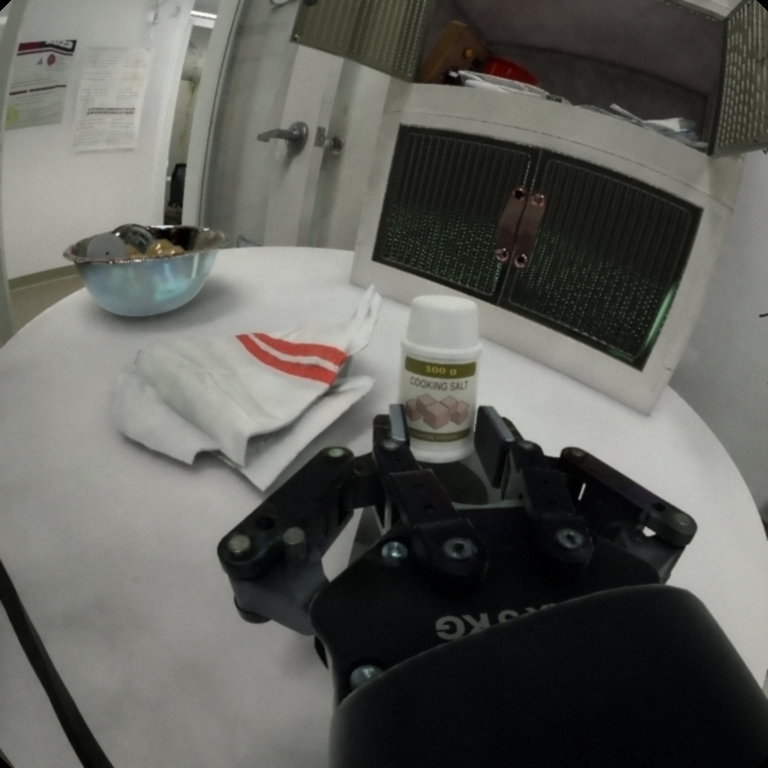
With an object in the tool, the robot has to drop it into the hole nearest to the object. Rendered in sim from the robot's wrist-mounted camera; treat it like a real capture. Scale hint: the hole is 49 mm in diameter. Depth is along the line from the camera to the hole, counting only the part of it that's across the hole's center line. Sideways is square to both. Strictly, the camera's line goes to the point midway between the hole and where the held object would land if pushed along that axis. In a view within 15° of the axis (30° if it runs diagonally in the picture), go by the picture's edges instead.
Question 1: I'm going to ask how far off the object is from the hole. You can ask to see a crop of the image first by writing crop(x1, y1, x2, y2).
crop(260, 200, 650, 590)
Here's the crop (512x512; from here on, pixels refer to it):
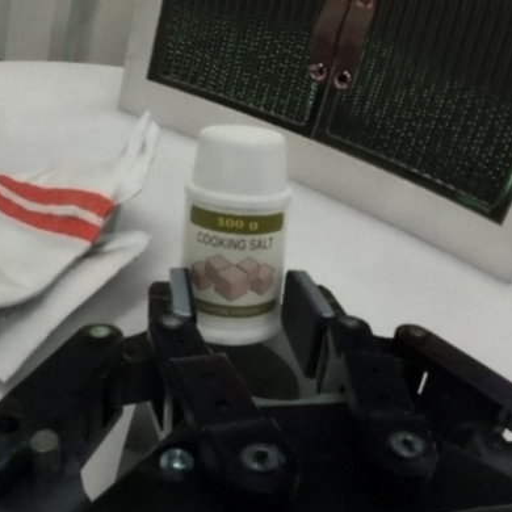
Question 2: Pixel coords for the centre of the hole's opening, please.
[241, 378]
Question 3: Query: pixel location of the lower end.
[226, 314]
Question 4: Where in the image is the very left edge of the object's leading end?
[170, 304]
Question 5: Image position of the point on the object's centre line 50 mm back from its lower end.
[238, 187]
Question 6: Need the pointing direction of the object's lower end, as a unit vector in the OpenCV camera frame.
[-0.04, 0.93, 0.36]
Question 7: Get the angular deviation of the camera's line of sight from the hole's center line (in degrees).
47 deg
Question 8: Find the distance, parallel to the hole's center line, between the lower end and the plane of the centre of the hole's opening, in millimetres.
18.3 mm
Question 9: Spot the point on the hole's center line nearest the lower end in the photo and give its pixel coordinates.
[255, 344]
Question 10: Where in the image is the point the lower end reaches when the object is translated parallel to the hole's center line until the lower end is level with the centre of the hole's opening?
[214, 348]
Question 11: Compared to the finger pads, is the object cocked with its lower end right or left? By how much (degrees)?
0 deg
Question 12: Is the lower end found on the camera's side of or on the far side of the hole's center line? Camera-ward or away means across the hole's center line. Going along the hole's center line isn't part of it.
far side
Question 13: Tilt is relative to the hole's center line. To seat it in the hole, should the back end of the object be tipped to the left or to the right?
right
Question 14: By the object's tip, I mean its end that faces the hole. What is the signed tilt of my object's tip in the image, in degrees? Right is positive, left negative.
12°
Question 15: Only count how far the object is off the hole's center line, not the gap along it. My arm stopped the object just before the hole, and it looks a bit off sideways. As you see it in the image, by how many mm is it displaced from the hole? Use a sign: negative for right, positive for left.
+14.3 mm
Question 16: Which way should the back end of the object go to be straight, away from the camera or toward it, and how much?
Toward the camera, 6 degrees.
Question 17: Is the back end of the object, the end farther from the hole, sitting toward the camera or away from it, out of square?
Away from it
